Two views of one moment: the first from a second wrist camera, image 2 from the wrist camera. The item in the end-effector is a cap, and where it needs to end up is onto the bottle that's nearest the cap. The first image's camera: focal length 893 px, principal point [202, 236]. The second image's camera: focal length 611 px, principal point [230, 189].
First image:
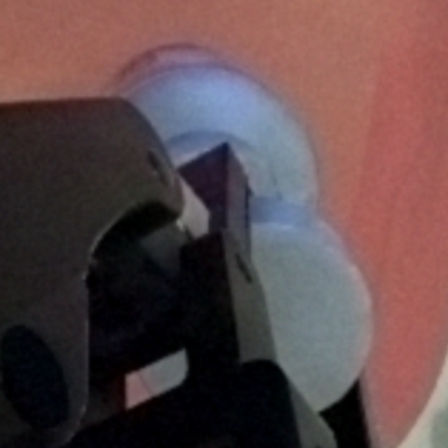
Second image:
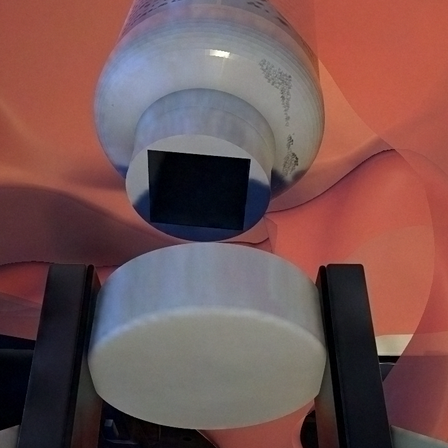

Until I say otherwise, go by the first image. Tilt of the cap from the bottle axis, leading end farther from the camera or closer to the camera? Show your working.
Leading end at [244, 302]
10 mm back along its center line: [252, 331]
If it were straight, that would be at [252, 325]
The difference has a component of 5.3 px farther from the camera
At about 5.64 px/mm, that's 5.3 / 5.64 = 0.9 mm
Its rear end leans asin(0.9 / 10) = 5° that way, so its leading end points closer to the camera
Answer: Closer
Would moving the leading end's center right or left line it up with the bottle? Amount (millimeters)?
Left, 1.2 mm
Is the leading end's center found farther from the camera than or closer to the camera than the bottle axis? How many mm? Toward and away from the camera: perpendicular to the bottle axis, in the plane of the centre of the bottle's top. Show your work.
The first image: leading end at [244, 302], bottle at [210, 224]
The second image: leading end at [209, 314], bottle at [197, 192]
Let g be the gap along the axis, d the offset away from the first image's camera, and s the offset to the right in the first image
s ≈ 1.2 mm
In the first image it looks 14.7 mm out along the axis: 0.3 g + 0.95 d - 0.01 s = 14.7
In the second image it looks 20.9 mm out along the axis: 0.68 g + 0.06 d - 0.73 s = 20.9
Solving: g = 31.5 mm, d = 5.5 mm
Answer: Farther, 5.5 mm
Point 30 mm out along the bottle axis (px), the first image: [227, 274]
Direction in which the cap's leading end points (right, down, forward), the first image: [-0.09, -0.39, 0.92]
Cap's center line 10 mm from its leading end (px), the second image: [208, 366]
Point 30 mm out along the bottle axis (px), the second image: [178, 306]
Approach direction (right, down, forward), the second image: [0.07, -0.67, 0.74]
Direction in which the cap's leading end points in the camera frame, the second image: [-0.01, -0.71, 0.71]
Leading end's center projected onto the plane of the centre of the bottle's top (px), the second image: [223, 194]
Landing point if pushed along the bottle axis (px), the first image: [224, 246]
